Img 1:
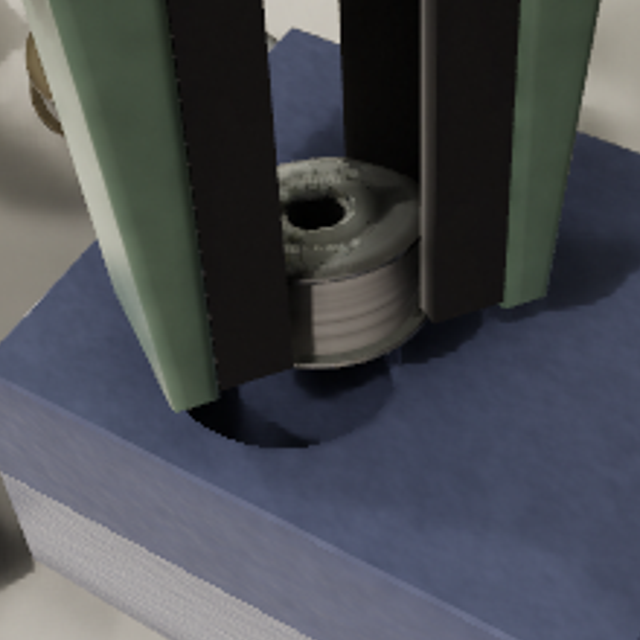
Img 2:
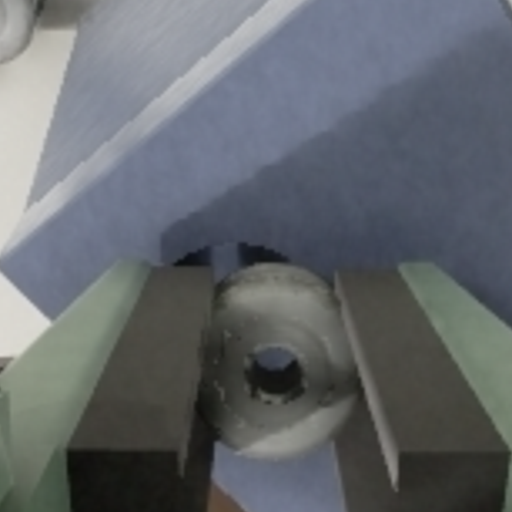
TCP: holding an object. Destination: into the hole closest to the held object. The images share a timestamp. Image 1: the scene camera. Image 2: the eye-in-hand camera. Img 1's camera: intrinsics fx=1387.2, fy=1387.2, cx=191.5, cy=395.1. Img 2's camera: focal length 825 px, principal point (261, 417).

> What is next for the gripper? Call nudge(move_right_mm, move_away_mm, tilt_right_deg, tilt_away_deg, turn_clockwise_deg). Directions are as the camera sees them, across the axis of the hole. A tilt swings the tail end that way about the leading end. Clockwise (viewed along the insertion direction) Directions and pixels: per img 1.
nudge(-4.5, -2.3, 8, -12, 0)
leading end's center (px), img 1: (326, 307)
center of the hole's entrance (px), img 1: (280, 351)
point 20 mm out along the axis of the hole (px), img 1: (284, 214)
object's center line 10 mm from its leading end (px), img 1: (317, 225)
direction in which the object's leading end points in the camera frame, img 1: [0.14, 0.77, 0.63]
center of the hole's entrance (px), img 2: (235, 332)
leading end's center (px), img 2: (274, 347)
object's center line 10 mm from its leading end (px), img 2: (275, 369)
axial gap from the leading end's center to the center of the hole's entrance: 5 mm
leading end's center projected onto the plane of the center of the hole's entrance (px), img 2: (272, 330)
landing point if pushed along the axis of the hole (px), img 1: (324, 336)
